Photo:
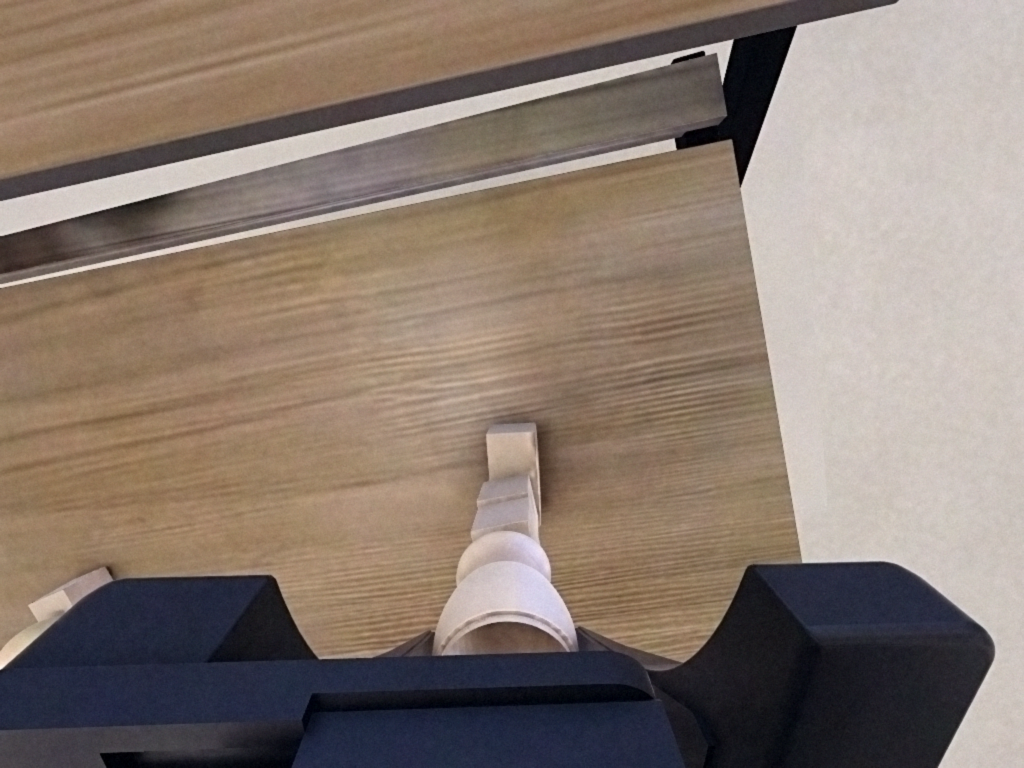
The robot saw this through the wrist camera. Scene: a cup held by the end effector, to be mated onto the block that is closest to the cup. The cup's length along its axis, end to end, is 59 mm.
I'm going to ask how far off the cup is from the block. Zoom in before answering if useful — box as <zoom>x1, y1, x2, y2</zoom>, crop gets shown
<zoom>370, 470, 600, 700</zoom>
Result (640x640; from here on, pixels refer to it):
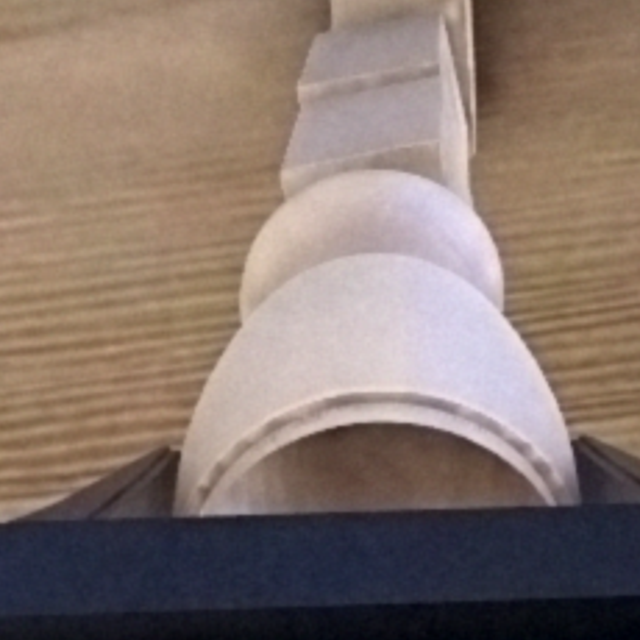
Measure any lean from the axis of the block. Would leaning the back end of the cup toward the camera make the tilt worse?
Yes
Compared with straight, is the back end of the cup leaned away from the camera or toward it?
Toward the camera
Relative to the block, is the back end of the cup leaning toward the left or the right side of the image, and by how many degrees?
Toward the right side, 5 degrees
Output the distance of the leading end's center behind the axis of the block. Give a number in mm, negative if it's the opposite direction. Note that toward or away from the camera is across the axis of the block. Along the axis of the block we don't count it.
-2.7
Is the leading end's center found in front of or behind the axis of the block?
In front
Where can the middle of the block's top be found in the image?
(376, 236)
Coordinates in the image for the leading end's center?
(372, 291)
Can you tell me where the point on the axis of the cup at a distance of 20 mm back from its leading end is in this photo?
(374, 372)
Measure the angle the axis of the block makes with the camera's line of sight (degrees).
30
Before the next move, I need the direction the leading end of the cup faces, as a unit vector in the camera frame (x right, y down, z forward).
[-0.03, -0.12, 0.99]
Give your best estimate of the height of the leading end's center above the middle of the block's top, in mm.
20.7
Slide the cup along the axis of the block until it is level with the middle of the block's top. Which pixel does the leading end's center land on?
(380, 222)
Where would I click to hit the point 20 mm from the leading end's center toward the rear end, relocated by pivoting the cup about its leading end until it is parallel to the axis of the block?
(362, 374)
